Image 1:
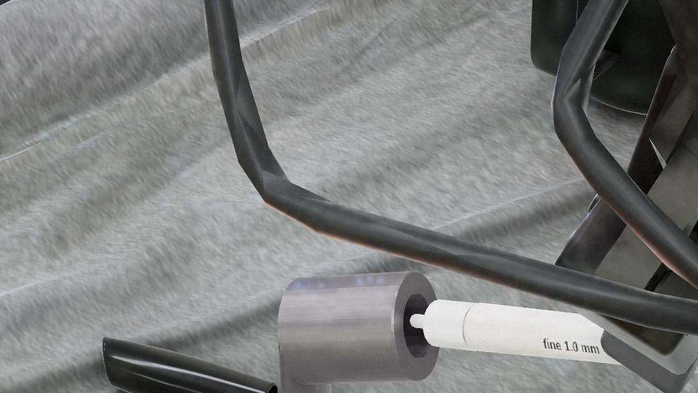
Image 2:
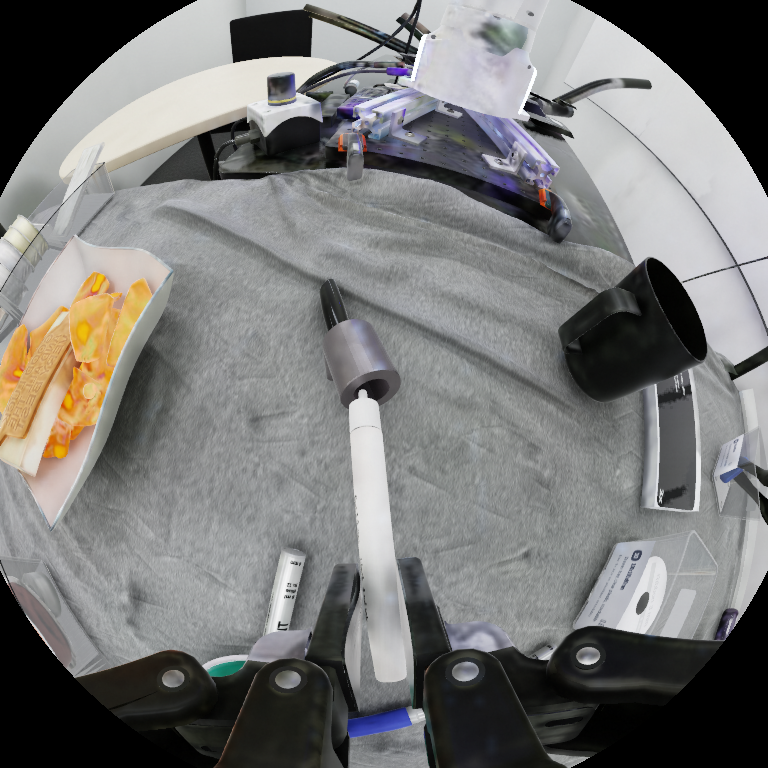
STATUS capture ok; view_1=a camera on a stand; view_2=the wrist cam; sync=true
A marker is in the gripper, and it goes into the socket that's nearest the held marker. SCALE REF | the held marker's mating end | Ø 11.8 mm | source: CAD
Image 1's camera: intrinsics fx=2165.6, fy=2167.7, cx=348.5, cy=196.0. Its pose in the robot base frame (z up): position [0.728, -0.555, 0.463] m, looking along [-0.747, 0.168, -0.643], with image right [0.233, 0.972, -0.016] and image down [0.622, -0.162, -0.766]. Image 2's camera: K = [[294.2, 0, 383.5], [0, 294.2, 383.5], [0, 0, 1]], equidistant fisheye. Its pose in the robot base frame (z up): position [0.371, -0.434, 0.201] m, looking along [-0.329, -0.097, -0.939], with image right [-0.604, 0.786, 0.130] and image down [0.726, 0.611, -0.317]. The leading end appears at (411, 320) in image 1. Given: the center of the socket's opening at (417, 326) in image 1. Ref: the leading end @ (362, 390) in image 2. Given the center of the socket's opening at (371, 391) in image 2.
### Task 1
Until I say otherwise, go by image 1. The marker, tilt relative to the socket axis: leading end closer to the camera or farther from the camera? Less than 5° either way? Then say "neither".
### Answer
Farther
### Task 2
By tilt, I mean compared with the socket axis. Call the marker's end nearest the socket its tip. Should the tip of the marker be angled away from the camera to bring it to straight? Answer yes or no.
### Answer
no
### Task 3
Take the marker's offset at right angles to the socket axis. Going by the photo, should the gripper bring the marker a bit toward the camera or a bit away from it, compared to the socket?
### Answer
A bit away from the camera, 7.1 mm.
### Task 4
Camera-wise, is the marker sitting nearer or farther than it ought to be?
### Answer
nearer
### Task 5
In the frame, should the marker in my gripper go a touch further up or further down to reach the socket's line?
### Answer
down
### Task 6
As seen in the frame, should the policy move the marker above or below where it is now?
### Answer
Below
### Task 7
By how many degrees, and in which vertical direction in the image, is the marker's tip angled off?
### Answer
7° up
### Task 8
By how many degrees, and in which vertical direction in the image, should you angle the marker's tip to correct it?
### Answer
7° down
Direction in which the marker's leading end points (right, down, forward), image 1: [-0.75, -0.04, 0.66]
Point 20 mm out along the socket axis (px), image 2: (388, 429)
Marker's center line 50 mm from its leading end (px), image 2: (372, 507)
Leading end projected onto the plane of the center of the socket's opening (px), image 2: (361, 387)
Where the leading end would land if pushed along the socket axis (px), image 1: (405, 320)
